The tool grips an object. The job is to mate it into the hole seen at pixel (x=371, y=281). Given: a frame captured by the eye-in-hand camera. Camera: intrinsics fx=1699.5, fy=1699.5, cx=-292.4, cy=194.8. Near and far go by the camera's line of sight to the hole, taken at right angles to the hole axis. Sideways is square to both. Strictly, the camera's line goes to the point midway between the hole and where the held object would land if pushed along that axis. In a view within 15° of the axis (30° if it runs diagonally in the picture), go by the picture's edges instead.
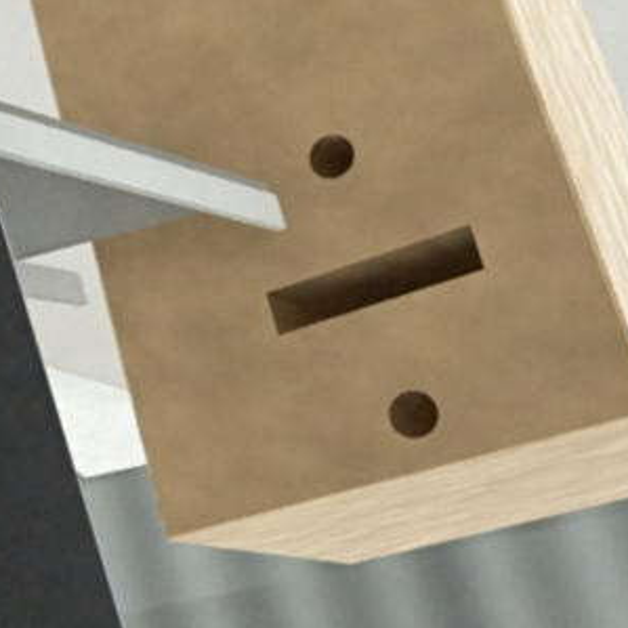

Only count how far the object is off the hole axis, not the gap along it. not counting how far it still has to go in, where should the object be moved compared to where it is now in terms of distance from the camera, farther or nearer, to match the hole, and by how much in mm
nearer, 4 mm
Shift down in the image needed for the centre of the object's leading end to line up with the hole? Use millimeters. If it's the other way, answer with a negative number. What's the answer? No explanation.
-5
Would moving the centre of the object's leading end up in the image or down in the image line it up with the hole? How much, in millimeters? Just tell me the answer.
up, 5 mm
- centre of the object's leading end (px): (173, 248)
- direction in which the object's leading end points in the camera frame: [0.68, 0.13, 0.72]
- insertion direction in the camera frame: [0.63, 0.21, 0.75]
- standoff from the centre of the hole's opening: 32 mm
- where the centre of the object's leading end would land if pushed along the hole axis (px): (311, 308)
